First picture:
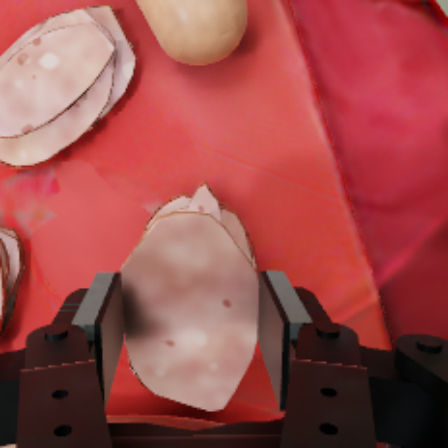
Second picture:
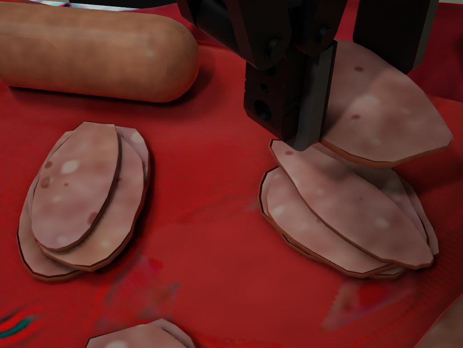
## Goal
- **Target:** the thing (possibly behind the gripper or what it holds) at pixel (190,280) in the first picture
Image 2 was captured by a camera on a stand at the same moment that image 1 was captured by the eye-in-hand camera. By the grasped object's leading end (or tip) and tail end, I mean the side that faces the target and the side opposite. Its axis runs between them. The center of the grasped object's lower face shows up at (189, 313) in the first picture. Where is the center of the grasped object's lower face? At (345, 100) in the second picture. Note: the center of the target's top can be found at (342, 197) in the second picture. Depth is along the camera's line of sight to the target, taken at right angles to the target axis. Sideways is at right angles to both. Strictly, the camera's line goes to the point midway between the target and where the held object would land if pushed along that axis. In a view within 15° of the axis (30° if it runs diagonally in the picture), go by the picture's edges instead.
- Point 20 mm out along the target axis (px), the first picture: (183, 295)
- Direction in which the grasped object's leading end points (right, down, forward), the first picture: [-0.01, -0.27, 0.96]
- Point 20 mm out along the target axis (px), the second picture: (340, 155)
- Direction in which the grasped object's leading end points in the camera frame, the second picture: [-0.07, 0.65, 0.76]
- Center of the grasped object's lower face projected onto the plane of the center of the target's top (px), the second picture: (349, 189)
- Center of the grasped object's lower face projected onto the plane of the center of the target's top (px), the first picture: (201, 279)

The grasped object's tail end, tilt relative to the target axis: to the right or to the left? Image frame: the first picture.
Right

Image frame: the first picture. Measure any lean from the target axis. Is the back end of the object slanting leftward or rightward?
It slants rightward.

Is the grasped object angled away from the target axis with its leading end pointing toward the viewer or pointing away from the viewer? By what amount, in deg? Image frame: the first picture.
Toward, 6°

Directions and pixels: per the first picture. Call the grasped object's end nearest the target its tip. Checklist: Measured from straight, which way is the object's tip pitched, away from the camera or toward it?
The tip is pitched 6° toward the camera.

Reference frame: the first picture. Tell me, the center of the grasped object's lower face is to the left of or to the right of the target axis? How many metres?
Right, 0.004 m

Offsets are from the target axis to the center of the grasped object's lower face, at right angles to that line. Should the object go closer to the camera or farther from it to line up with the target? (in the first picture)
Farther

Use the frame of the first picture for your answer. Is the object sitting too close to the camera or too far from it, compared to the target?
Too close
